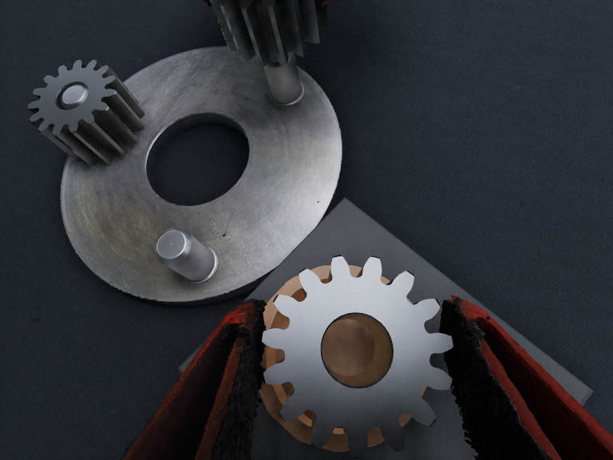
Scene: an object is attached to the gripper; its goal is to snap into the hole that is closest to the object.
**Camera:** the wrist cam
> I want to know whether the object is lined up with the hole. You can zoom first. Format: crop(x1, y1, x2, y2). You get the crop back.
crop(210, 190, 480, 460)
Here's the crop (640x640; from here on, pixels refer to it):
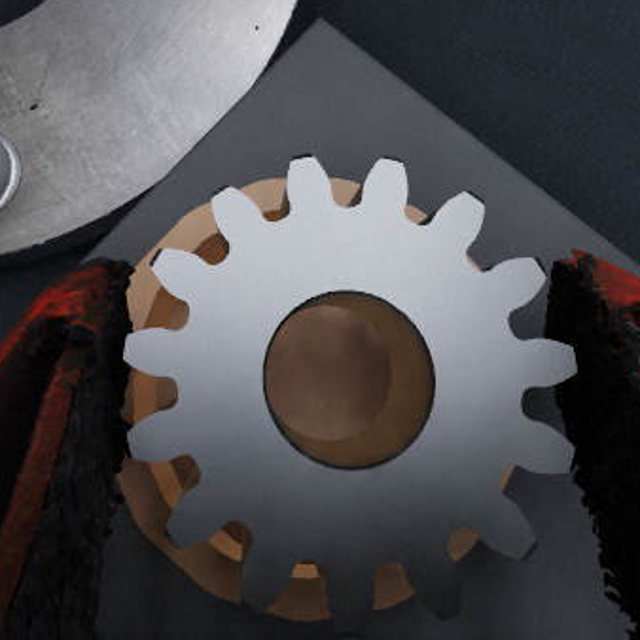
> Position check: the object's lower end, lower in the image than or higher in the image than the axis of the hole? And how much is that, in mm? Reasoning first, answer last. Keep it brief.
Bottom at (326, 371), hole at (303, 379)
Gap along the axis ≈ 15.6 mm
Pushed straight in, it lands at (330, 381)
Its miss has a component of 1.9 px down in the image
Scale that way ≈ 7.81 px/mm
Offset = 1.9 / 7.81 = 0.2 mm
Final answer: 0.2 mm lower
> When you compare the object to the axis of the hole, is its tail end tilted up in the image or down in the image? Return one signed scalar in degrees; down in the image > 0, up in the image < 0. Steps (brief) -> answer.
Bottom at (326, 371)
20 mm back along its center line: (343, 376)
If it were straight, that would be at (319, 354)
The difference has a component of 22.1 px down in the image
At about 10.69 px/mm, that's 22.1 / 10.69 = 2.1 mm
Its tail end leans asin(2.1 / 20) = 6° that way, so its bottom points up in the image
Final answer: 6
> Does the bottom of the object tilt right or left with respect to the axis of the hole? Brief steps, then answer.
Bottom at (326, 371)
20 mm back along its center line: (343, 376)
If it were straight, that would be at (319, 354)
The difference has a component of 22.8 px right
At about 10.34 px/mm, that's 22.8 / 10.34 = 2.2 mm
Its tail end leans asin(2.2 / 20) = 6° that way, so its bottom points left
Final answer: left
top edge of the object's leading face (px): (321, 192)
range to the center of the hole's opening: 12.9 cm
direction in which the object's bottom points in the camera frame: [0.02, 0.27, 0.96]
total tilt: 9°
